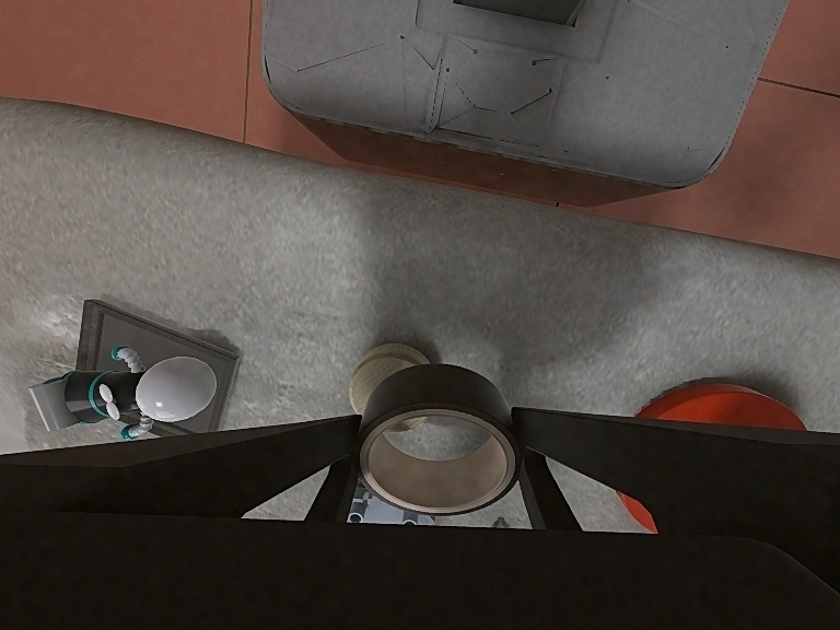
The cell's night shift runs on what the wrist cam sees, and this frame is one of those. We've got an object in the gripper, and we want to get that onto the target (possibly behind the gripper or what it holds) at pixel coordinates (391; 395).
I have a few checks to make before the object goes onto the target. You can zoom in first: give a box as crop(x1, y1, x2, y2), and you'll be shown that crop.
crop(280, 310, 570, 600)
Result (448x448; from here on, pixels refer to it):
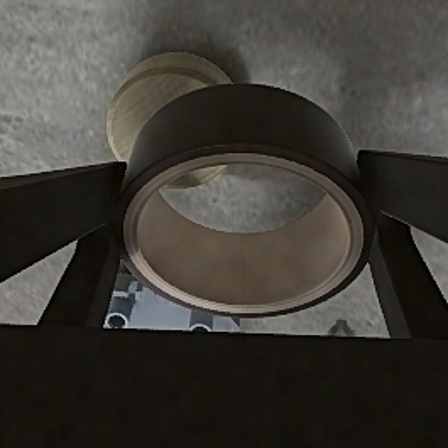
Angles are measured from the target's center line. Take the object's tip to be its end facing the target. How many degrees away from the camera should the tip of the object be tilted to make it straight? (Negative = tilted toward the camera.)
13°
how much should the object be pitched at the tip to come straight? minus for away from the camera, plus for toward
-13°
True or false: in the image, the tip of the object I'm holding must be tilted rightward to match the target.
True
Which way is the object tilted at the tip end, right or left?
Left
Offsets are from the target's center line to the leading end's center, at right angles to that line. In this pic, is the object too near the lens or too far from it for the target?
Too far
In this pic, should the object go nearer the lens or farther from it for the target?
Nearer
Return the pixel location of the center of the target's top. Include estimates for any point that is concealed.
(172, 132)
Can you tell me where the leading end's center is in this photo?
(241, 172)
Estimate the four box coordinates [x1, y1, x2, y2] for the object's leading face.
[131, 81, 354, 245]
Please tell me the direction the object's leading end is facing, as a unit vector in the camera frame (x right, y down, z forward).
[0.05, -0.45, 0.89]
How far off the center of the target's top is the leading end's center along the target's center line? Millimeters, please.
8.4 mm
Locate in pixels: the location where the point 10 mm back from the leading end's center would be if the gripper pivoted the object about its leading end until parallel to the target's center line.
(241, 202)
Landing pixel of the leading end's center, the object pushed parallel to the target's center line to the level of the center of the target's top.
(241, 151)
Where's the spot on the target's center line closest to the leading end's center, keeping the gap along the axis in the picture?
(166, 151)
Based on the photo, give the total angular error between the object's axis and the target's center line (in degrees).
13 degrees
